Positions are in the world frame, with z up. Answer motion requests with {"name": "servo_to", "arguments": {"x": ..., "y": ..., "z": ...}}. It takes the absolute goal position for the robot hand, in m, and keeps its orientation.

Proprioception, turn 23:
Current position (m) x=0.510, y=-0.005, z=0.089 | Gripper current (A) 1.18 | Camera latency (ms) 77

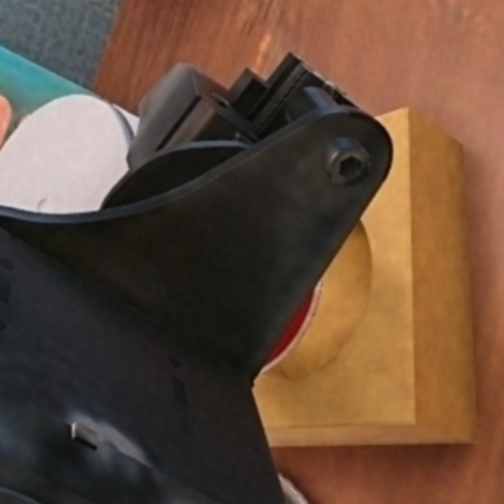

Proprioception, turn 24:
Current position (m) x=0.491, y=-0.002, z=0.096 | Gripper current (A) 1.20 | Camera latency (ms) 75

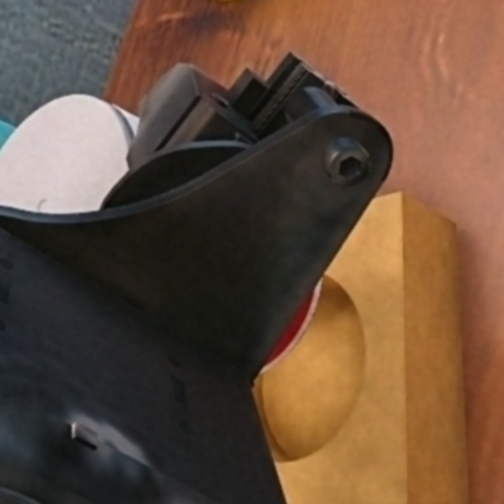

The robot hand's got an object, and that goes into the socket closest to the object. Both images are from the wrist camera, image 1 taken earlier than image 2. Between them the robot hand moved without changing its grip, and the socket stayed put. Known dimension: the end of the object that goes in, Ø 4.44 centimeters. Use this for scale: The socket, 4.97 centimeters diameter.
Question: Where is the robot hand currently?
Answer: x=0.491, y=-0.002, z=0.096

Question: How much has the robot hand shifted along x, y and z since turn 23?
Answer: x=-0.019, y=0.003, z=0.007

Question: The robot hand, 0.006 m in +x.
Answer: {"name": "servo_to", "arguments": {"x": 0.497, "y": -0.002, "z": 0.096}}
